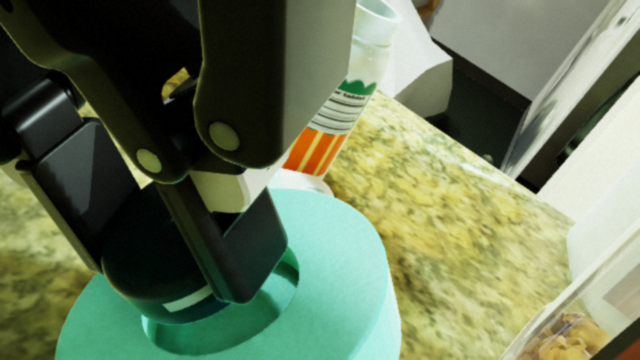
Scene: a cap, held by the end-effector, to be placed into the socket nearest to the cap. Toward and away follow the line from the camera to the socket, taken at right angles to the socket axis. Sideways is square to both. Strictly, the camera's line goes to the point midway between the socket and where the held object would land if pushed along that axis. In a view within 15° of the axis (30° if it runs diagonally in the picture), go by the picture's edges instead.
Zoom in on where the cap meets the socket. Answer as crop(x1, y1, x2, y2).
crop(50, 90, 320, 360)
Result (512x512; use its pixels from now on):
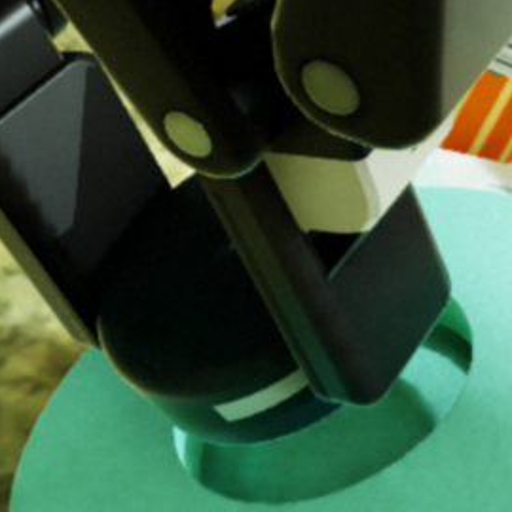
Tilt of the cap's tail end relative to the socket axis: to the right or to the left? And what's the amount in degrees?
left, 10.3°
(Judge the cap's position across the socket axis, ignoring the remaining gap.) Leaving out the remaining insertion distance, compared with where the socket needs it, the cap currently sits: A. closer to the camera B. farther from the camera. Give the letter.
B
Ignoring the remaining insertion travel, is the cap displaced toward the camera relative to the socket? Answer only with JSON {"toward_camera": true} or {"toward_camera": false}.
{"toward_camera": false}
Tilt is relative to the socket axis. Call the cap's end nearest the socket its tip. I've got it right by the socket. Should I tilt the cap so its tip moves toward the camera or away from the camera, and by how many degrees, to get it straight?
Tip toward the camera, 7.7°
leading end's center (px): [285, 311]
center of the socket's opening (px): [323, 374]
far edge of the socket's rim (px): [285, 294]
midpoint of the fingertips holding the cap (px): [264, 330]
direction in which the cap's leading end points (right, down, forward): [0.32, 0.66, 0.68]
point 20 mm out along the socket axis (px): [270, 263]
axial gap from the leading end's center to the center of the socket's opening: 7.3 mm
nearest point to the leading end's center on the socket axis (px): [305, 336]
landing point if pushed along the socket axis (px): [303, 350]
